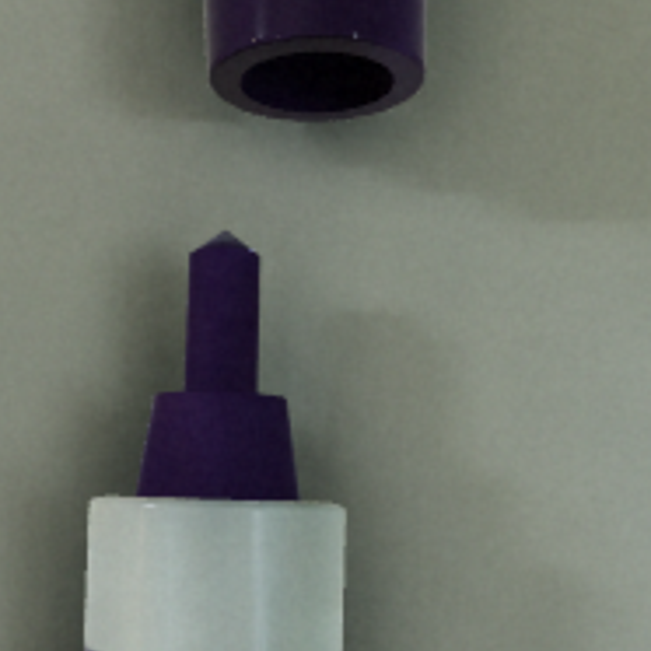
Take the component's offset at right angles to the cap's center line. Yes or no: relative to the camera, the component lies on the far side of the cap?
Yes

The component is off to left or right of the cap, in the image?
Left

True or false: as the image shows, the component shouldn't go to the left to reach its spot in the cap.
True

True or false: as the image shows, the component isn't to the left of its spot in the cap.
False
